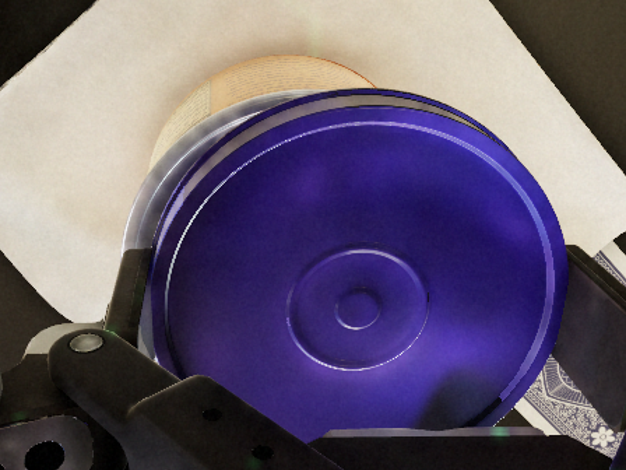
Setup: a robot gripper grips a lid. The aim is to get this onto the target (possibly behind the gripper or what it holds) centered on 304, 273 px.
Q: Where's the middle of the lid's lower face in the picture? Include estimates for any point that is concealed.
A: [348, 285]
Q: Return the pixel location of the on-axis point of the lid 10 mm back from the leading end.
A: [357, 307]
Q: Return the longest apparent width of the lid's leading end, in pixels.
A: 404
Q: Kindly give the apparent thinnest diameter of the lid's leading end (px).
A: 355
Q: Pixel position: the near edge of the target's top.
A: [247, 100]
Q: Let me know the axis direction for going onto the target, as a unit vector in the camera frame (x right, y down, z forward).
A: [-0.02, -0.36, 0.93]
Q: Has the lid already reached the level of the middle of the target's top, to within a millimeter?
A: No
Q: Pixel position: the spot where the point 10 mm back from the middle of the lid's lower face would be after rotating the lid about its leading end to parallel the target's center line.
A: [357, 307]
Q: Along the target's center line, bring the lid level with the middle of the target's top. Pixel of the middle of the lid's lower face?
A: [339, 260]
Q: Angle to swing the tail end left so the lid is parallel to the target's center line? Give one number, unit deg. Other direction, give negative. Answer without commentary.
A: +0.5
